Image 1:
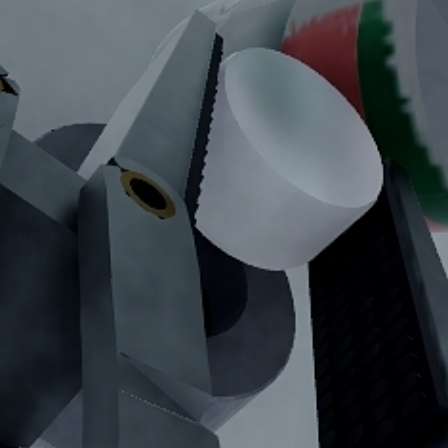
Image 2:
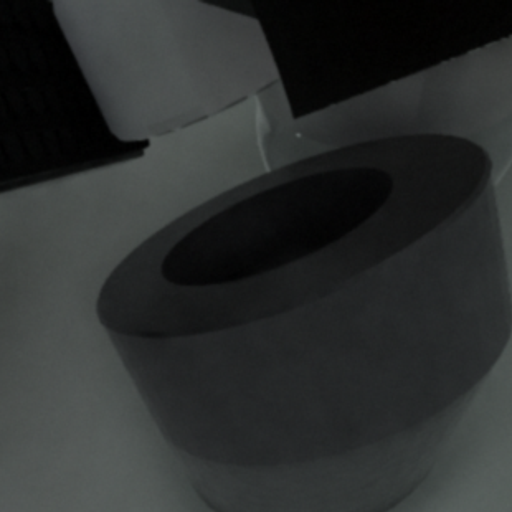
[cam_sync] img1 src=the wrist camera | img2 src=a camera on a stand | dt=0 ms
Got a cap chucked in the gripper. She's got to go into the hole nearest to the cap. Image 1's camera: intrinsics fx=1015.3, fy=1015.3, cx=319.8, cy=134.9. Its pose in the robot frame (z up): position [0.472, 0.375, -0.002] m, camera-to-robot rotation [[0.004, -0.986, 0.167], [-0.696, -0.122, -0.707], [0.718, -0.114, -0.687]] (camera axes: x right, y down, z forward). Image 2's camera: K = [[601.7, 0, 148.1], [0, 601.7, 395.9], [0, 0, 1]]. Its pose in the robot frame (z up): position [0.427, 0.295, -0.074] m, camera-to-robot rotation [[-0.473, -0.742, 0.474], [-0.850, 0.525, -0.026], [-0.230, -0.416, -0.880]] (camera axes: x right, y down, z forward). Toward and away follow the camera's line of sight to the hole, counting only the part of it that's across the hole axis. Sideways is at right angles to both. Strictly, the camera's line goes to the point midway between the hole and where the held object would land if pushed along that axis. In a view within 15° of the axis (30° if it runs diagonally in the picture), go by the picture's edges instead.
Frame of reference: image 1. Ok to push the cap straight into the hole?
Not yet. Tilt the cap's back end 3° further from the camera, pivoting on its leading end. Move the cap 2.1 mm to the left and 2.0 mm further from the camera. Then slide it straight in.
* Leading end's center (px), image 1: (239, 191)
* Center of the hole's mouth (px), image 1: (165, 249)
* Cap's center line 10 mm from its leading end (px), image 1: (275, 156)
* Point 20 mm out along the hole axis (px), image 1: (231, 181)
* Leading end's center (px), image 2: (226, 85)
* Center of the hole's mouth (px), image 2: (268, 223)
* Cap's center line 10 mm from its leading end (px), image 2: (197, 5)
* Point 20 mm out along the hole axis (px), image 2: (223, 92)
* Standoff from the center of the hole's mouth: 20.9 mm
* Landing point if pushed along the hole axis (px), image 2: (275, 227)
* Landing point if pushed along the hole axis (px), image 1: (169, 262)
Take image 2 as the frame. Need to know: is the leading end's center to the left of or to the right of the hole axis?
Right
